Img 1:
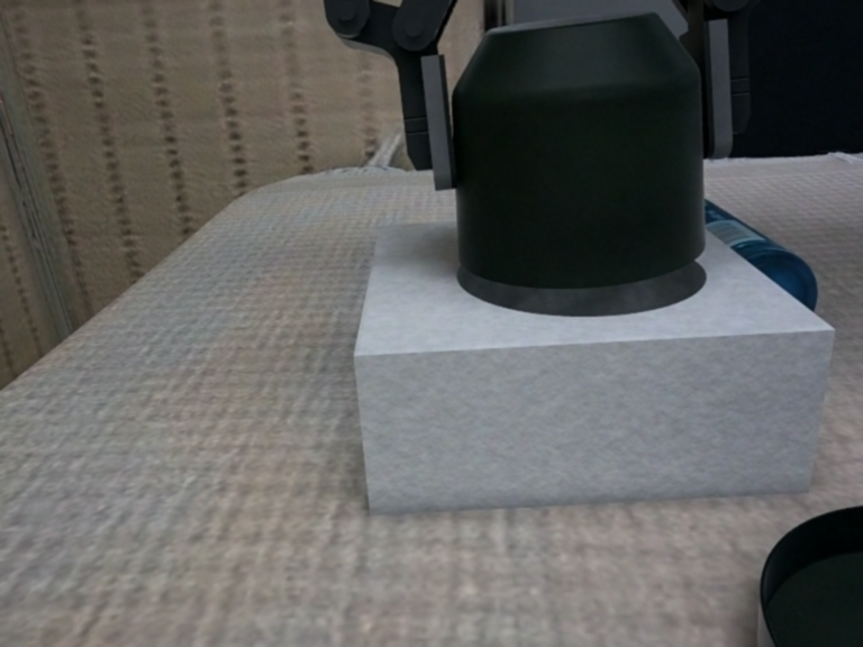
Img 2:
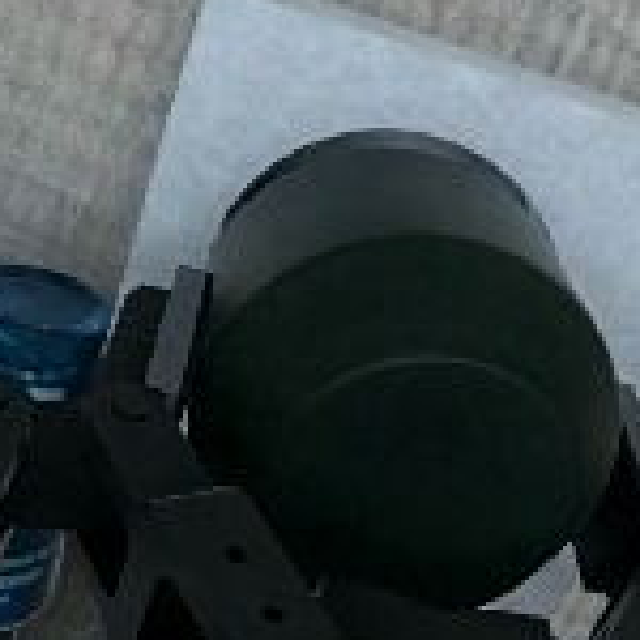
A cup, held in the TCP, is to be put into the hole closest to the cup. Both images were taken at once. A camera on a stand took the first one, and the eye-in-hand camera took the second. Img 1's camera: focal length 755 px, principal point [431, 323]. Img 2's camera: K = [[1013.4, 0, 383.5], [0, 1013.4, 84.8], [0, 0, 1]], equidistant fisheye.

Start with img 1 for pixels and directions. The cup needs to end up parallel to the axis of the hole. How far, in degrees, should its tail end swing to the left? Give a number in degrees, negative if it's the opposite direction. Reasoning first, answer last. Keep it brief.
Leading end at [577, 245]
50 mm back along its center line: [571, 81]
If it were straight, that would be at [581, 80]
The difference has a component of 9.2 px to the left
At about 3.5 px/mm, that's 9.2 / 3.5 = 2.6 mm
Its tail end leans asin(2.6 / 50) = 3° that way, so its leading end points to the right
Final answer: -3

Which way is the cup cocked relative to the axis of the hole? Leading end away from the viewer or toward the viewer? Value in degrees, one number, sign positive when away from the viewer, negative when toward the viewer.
1

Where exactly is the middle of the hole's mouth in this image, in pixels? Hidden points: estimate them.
[577, 270]

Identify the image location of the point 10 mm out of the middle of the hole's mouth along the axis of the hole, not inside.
[578, 240]

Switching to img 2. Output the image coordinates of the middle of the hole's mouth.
[382, 308]

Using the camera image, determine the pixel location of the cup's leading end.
[381, 328]

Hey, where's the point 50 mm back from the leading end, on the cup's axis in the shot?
[409, 445]

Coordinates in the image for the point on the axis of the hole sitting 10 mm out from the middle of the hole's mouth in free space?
[384, 325]

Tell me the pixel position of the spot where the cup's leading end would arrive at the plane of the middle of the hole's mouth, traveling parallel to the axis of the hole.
[380, 314]

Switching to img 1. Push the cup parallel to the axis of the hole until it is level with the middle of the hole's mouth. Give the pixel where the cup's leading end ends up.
[577, 269]
